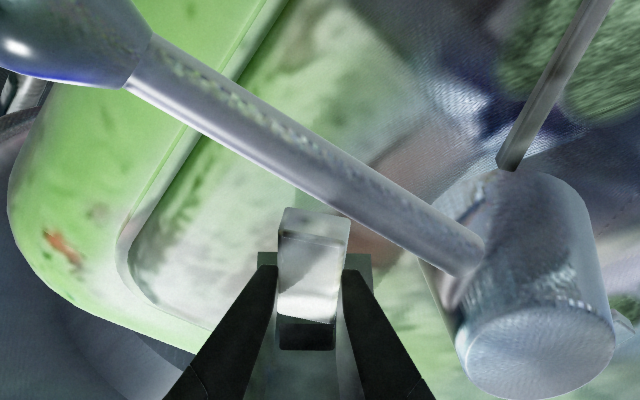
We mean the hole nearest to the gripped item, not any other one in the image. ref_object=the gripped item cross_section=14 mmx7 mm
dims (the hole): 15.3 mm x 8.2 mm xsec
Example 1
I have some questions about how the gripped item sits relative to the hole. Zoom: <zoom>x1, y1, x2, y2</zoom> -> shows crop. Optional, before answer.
<zoom>220, 160, 460, 400</zoom>
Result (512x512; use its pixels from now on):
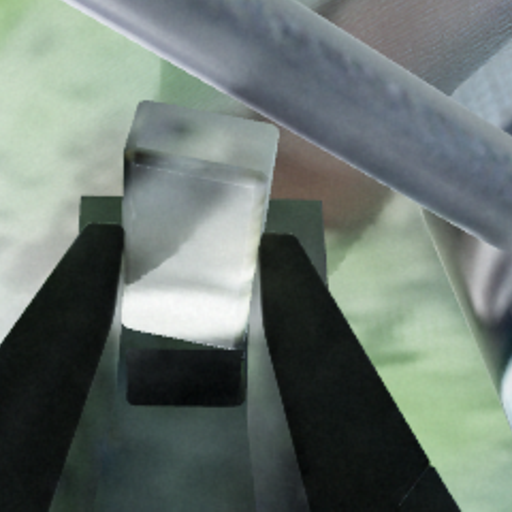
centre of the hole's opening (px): (185,377)
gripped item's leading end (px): (186,316)
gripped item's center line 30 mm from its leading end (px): (199,158)
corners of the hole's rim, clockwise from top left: (126,348), (243,350), (245,407), (125,405)
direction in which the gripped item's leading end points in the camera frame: [-0.06, 0.63, 0.77]
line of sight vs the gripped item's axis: 30 degrees
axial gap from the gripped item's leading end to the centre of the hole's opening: 25.3 mm
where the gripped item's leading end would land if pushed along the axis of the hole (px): (179,420)
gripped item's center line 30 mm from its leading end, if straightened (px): (197,154)
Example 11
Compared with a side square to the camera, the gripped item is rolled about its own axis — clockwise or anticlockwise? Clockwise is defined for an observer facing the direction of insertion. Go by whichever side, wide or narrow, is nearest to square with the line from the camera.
clockwise
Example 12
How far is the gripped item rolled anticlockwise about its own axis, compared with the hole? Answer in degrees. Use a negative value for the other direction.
-12
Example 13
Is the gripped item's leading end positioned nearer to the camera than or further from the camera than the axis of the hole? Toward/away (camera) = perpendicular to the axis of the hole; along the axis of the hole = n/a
nearer
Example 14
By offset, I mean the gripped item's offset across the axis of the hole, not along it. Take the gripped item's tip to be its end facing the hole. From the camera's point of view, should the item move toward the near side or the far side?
Toward the far side.
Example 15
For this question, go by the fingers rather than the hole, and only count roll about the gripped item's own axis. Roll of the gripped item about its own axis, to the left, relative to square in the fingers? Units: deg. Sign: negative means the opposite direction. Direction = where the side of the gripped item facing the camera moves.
10
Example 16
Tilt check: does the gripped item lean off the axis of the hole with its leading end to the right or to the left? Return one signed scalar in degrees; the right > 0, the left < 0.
0
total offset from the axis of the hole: 6.1 mm
